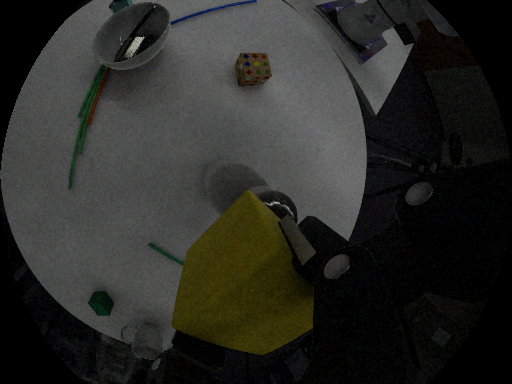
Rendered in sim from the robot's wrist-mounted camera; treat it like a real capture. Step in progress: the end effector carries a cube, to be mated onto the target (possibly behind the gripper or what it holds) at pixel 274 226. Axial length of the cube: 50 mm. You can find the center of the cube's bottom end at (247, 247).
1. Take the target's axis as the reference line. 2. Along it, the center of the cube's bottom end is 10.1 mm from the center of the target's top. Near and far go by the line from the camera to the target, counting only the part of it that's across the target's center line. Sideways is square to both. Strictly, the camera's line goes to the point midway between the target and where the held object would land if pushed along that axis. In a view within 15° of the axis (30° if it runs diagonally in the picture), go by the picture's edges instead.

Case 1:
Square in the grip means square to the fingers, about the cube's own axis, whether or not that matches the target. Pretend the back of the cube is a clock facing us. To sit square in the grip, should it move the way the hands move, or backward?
It should move the way the hands move, 2°.

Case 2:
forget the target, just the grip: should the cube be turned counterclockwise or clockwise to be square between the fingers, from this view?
clockwise

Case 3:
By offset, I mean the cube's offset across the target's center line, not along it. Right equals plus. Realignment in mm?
20.8 mm

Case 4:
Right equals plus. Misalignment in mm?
-20.8 mm

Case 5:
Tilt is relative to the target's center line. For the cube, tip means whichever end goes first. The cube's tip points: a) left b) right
b

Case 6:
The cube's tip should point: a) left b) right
a
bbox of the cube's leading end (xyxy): [186, 187, 303, 288]
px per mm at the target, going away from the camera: 1.3
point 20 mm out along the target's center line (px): (289, 239)
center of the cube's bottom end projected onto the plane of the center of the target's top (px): (242, 239)
